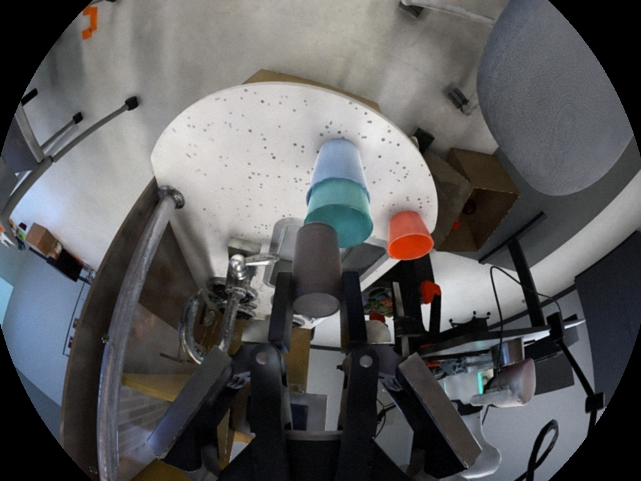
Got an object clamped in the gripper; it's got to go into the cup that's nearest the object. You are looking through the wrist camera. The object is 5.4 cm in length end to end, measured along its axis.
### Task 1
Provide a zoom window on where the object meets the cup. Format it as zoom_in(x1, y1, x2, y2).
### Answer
zoom_in(220, 140, 420, 340)
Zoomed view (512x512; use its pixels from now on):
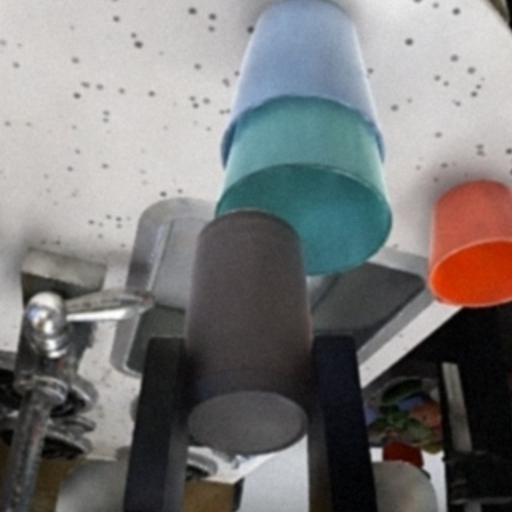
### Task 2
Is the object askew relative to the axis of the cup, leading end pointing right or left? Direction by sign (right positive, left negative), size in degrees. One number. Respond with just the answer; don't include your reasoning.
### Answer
-4
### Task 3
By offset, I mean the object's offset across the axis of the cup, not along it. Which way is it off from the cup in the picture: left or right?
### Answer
Left
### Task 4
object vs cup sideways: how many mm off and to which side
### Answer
14 mm, left
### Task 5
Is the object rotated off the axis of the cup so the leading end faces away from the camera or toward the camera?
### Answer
away
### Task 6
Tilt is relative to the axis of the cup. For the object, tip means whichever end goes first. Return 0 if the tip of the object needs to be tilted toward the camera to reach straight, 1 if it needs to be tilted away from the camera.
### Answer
0
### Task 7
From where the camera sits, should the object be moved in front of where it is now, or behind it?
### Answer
behind
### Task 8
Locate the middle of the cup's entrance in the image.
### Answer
(303, 226)
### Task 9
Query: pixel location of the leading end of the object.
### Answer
(248, 245)
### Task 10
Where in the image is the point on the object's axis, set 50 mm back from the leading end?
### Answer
(248, 410)
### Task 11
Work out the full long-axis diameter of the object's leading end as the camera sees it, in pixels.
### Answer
97 px
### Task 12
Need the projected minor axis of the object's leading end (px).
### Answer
75 px
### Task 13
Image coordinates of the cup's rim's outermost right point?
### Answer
(386, 231)
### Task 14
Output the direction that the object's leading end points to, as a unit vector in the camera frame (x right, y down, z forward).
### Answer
[-0.01, -0.66, 0.75]
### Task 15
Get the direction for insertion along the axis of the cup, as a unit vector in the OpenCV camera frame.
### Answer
[0.07, -0.82, 0.57]
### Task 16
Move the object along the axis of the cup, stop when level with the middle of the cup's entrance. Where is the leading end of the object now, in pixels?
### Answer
(251, 215)
